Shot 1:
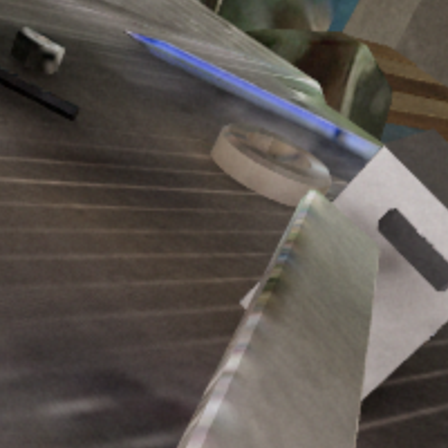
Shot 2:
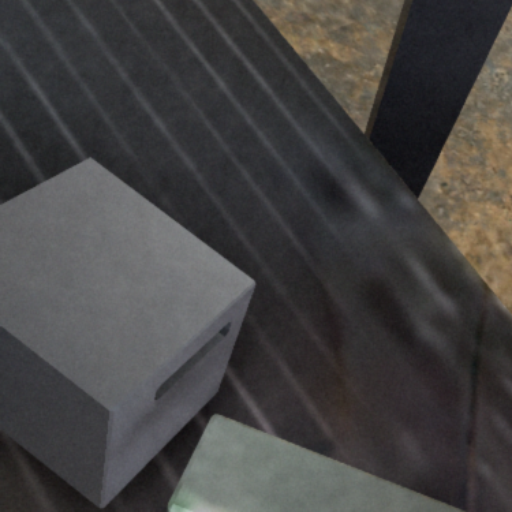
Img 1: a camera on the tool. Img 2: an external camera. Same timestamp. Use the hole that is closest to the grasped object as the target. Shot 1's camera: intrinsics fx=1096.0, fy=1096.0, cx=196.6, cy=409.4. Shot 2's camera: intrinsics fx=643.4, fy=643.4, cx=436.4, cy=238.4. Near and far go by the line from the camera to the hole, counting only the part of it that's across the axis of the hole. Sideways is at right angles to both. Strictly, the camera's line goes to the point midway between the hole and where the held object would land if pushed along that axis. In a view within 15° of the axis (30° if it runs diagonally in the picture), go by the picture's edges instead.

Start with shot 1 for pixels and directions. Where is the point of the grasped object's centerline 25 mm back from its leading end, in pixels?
(332, 255)
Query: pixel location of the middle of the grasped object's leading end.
(341, 225)
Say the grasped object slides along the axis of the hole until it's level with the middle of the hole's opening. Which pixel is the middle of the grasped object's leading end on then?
(358, 216)
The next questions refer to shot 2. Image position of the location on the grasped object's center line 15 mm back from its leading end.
(260, 487)
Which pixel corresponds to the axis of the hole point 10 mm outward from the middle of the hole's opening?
(232, 388)
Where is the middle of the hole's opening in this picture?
(195, 359)
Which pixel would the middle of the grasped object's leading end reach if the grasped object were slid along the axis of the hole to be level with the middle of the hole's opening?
(137, 420)
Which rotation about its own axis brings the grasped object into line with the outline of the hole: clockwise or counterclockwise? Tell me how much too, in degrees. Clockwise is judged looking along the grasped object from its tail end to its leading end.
0.6 degrees counterclockwise
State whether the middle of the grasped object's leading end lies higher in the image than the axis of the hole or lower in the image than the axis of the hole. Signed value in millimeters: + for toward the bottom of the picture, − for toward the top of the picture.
15.4
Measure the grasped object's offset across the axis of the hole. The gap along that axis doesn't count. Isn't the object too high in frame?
No
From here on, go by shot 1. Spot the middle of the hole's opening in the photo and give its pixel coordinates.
(417, 250)
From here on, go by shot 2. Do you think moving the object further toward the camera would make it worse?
Yes
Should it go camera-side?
No.
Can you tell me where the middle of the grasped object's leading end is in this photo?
(188, 459)
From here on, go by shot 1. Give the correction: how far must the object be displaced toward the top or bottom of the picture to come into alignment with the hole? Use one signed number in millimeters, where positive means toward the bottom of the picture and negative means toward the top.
+13.1 mm
